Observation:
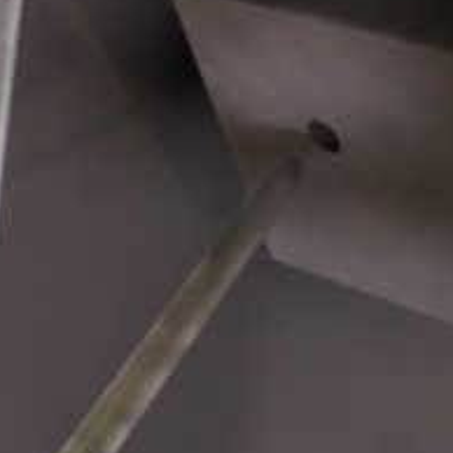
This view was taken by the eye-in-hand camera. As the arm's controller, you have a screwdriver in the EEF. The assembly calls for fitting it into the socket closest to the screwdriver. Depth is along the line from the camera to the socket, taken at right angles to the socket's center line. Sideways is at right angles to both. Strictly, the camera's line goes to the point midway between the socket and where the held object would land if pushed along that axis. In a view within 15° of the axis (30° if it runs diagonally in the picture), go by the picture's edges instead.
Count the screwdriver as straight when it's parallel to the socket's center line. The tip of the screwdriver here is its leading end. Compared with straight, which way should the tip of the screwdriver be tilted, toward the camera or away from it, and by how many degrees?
Toward the camera, 28°

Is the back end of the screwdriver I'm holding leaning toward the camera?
Yes.

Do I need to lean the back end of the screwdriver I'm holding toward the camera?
No.

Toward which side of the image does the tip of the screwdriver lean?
Left

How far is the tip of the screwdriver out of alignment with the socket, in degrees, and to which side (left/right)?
5 degrees, left
